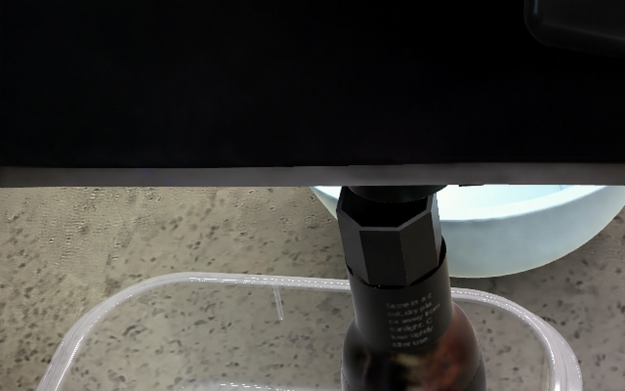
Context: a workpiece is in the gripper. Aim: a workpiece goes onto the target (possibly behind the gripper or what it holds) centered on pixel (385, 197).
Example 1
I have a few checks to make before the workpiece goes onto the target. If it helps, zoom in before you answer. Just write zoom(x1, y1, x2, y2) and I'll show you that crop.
zoom(310, 80, 540, 310)
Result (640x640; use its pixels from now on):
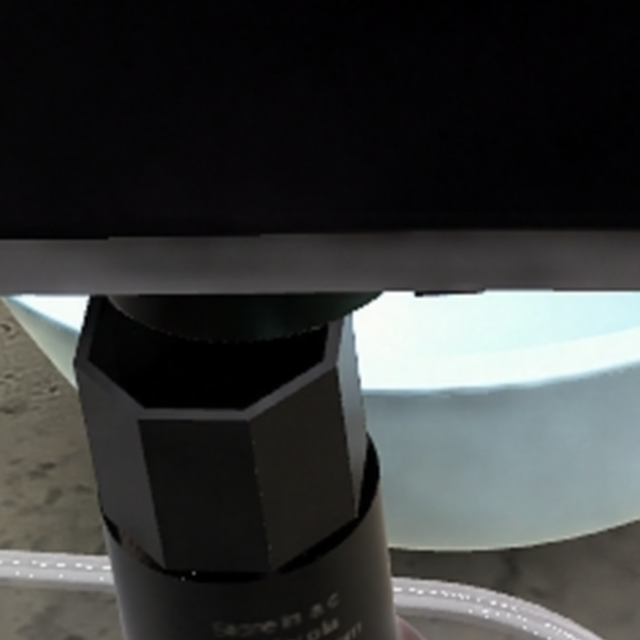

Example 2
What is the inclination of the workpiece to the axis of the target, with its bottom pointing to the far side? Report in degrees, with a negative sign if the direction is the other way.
-6

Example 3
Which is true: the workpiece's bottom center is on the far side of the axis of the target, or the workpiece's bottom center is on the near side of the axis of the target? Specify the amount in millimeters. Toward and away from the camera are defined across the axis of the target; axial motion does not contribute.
7 mm to the far side

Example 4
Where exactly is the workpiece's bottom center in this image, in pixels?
(258, 244)

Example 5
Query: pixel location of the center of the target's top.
(211, 326)

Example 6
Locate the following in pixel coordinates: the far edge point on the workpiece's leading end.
(242, 153)

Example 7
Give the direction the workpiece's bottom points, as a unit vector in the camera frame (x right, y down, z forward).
[0.15, 0.80, 0.58]

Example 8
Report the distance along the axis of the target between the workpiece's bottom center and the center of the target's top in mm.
3 mm

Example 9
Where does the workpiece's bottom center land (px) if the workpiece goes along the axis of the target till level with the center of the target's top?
(262, 269)

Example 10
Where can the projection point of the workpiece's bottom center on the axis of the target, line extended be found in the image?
(207, 301)

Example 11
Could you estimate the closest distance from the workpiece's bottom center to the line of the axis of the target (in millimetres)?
10
